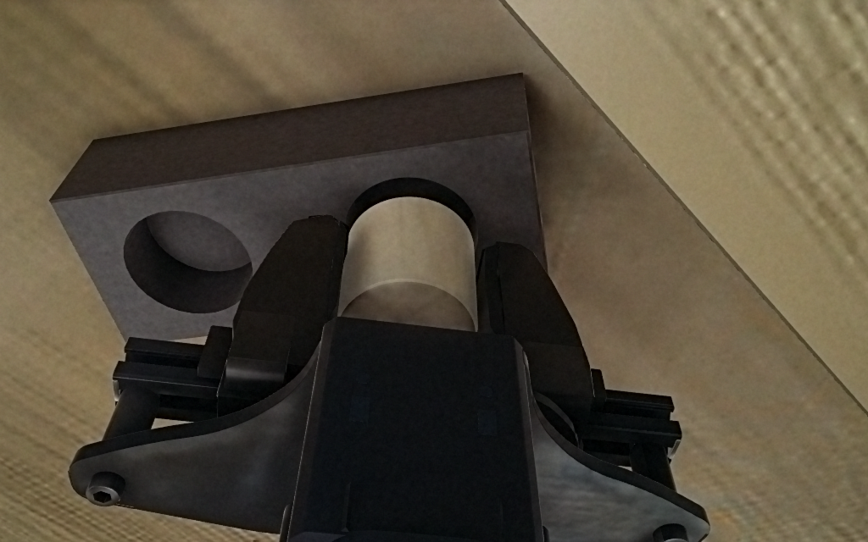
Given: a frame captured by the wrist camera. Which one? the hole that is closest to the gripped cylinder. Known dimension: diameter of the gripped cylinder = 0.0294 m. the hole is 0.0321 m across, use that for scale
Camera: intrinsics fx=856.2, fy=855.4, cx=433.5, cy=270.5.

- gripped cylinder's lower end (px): (410, 249)
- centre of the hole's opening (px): (411, 235)
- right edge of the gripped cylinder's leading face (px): (473, 254)
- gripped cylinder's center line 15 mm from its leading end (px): (408, 290)
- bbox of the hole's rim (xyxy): [344, 177, 477, 287]
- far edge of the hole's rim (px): (405, 287)
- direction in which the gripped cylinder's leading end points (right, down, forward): [0.01, -0.61, 0.79]
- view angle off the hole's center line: 35 degrees
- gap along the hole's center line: 8.2 mm
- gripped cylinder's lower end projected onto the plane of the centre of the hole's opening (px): (412, 229)
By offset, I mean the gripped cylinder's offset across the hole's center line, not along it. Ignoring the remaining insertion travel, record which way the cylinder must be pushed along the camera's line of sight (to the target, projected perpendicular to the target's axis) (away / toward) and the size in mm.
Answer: Away, 1.7 mm
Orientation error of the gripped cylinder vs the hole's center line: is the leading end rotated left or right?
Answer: left
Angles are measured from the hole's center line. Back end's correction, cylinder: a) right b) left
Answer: b
